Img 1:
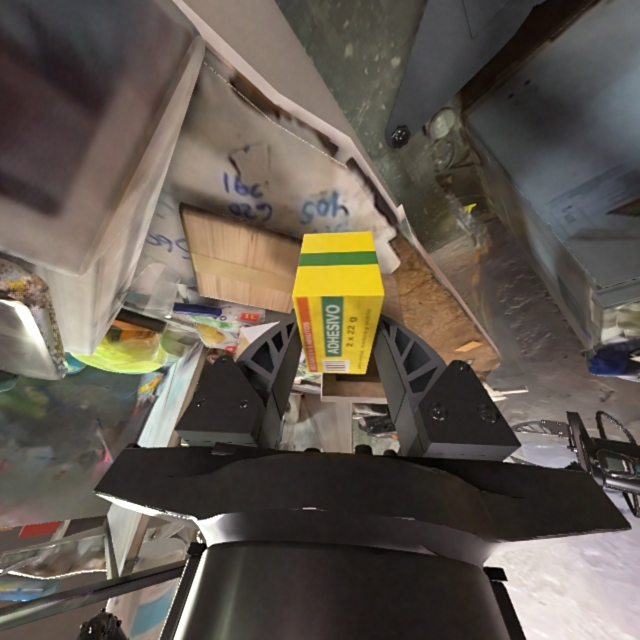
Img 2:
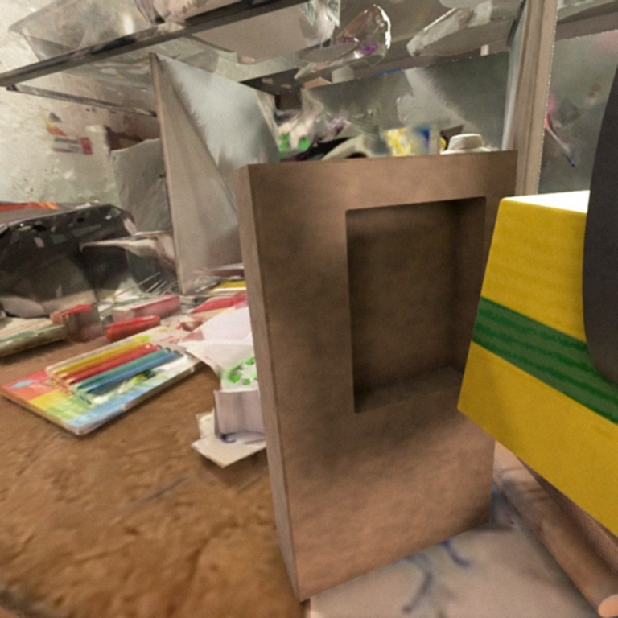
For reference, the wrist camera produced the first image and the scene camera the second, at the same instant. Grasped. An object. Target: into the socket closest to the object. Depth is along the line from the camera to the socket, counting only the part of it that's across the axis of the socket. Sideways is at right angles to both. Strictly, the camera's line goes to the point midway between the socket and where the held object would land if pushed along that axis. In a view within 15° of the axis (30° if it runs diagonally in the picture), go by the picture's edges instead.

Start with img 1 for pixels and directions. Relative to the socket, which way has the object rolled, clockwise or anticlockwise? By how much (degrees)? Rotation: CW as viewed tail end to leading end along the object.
1° clockwise

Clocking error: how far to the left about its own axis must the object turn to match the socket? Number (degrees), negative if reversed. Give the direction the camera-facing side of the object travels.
-1

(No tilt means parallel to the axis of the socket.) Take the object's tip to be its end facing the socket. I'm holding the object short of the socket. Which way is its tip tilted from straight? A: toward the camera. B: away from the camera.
A

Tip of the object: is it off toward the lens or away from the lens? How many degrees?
Toward the lens, 6°

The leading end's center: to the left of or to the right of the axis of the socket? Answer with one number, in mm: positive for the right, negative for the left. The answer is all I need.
-20.4

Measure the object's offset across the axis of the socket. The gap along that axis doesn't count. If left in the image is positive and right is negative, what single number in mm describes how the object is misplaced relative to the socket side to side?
+20.4 mm

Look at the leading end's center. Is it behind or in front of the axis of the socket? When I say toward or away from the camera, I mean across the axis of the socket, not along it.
In front

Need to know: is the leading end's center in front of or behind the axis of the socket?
In front
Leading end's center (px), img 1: (336, 341)
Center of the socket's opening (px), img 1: (360, 348)
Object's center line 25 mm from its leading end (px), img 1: (336, 322)
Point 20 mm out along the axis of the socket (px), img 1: (365, 339)
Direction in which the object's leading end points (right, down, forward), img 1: [0.07, 0.64, 0.76]
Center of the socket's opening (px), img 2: (419, 307)
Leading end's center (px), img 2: (530, 301)
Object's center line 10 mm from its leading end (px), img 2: (568, 316)
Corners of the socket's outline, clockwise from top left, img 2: (345, 209), (486, 195), (475, 380), (354, 414)
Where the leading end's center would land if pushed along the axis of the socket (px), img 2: (483, 288)
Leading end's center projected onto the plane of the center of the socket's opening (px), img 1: (334, 349)
